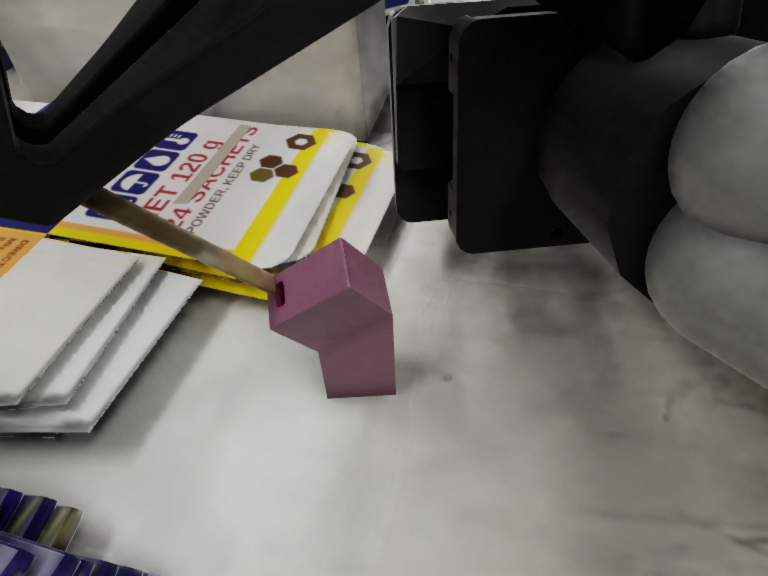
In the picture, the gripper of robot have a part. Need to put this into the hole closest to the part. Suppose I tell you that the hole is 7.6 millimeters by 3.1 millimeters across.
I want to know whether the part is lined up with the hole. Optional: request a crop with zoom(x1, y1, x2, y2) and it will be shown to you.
zoom(200, 240, 310, 350)
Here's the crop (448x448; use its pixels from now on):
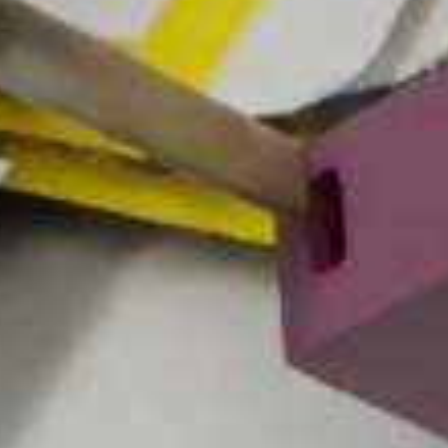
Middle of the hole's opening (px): (325, 221)
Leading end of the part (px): (293, 182)
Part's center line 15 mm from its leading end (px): (121, 97)
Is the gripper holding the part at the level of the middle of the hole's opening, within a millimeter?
Yes
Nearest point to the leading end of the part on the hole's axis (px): (318, 216)
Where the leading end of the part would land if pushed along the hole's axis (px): (300, 186)
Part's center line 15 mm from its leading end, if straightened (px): (121, 86)
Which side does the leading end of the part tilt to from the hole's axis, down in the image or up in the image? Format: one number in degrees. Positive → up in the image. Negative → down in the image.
2
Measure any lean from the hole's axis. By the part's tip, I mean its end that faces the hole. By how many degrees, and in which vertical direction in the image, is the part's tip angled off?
2° up
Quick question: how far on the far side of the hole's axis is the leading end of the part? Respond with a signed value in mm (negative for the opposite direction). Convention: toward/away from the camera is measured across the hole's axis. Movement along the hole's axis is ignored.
4.0
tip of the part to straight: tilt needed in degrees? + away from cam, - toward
-2°
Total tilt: 3 deg
